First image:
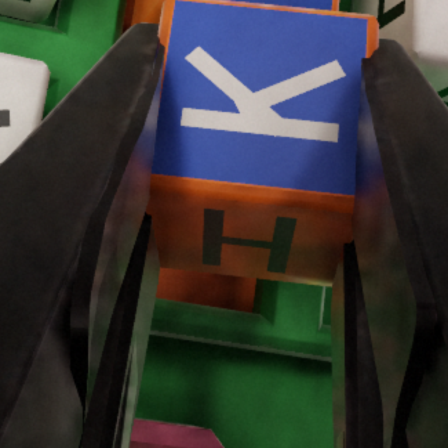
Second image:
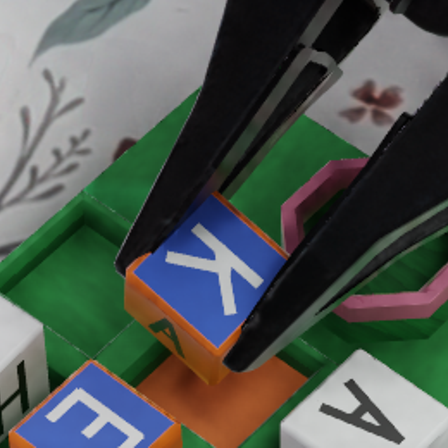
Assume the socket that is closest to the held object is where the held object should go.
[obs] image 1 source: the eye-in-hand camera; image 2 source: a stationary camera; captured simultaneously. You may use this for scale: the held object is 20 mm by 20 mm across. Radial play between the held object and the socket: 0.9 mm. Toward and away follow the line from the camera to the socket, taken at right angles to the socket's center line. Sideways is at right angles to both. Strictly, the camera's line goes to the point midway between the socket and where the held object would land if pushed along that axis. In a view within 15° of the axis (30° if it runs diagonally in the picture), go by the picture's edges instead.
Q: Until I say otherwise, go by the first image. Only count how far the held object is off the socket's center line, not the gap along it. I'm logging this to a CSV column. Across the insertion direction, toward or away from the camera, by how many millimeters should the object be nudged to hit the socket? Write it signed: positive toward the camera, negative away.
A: 2

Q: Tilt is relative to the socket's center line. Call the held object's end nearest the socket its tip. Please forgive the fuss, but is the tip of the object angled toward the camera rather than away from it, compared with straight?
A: No

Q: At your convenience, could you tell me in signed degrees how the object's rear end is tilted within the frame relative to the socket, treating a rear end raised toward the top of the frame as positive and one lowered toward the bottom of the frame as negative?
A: +20.9°

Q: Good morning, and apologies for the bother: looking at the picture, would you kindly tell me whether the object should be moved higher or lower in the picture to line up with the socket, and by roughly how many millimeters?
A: Higher, by 1 mm

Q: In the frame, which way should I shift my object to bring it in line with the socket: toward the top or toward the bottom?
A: top

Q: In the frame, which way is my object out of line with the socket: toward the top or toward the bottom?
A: bottom
